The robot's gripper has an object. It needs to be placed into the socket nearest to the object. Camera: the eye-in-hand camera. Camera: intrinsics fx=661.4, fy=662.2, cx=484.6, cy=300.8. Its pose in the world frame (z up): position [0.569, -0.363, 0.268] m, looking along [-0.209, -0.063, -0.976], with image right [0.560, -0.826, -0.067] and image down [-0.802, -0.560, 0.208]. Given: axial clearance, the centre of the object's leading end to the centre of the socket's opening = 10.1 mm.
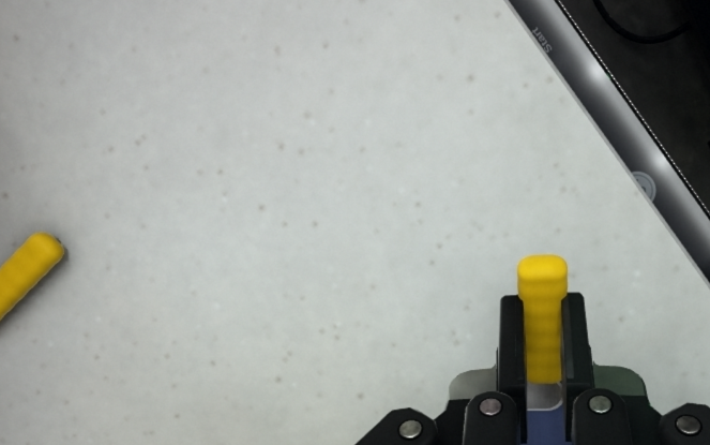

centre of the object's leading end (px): (543, 377)
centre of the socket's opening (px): (534, 393)
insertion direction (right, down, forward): [0.05, 0.76, 0.65]
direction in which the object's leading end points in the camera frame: [0.07, 0.76, 0.65]
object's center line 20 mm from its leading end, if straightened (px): (544, 329)
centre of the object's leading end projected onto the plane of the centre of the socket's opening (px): (543, 398)
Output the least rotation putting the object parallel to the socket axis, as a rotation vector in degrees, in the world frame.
[0, 0, -1]
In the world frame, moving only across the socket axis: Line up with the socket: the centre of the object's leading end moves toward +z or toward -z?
-z
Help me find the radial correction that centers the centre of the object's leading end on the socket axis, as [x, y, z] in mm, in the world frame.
[-0.8, 3.0, -1.9]
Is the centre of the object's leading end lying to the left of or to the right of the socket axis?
right
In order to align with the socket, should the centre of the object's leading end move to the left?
yes
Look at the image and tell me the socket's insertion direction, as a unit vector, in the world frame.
[-0.72, -0.51, -0.48]
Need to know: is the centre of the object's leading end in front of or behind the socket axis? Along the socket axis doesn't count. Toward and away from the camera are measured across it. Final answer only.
in front
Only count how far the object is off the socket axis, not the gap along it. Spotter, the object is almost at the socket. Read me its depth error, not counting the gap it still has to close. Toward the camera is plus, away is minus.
+2.2 mm
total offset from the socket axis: 3.7 mm
